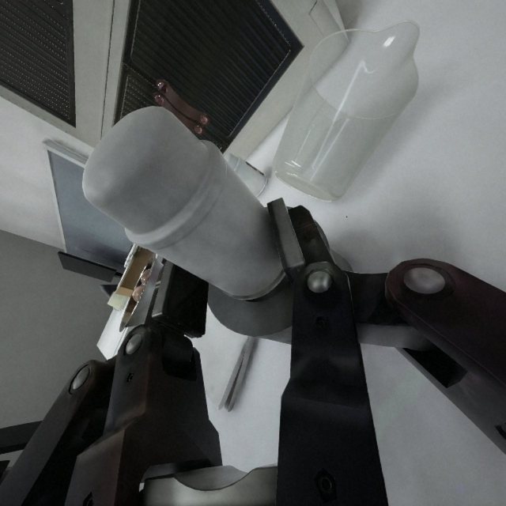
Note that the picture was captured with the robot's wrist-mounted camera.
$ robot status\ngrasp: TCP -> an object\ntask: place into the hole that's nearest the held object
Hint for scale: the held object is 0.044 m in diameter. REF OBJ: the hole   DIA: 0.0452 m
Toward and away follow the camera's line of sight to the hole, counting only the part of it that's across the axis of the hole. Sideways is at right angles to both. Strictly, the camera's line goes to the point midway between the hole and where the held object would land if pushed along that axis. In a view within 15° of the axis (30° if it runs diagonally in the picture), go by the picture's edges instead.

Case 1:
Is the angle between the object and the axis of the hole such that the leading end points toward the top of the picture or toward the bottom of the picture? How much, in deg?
0°
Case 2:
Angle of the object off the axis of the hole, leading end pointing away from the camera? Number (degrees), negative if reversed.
+1
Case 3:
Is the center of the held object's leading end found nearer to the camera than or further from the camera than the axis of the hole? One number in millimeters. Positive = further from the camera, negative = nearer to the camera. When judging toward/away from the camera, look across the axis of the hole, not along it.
-3.6
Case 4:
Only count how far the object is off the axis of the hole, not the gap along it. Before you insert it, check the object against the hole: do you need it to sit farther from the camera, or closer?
Farther
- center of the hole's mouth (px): (257,262)
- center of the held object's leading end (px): (251,257)
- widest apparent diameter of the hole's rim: 80 px
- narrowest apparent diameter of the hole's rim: 65 px
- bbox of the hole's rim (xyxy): [224, 227, 296, 301]
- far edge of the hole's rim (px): (235,243)
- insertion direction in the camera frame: [0.46, 0.41, 0.78]
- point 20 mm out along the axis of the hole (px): (239,246)
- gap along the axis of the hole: 12.1 mm
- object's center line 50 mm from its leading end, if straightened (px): (176,194)
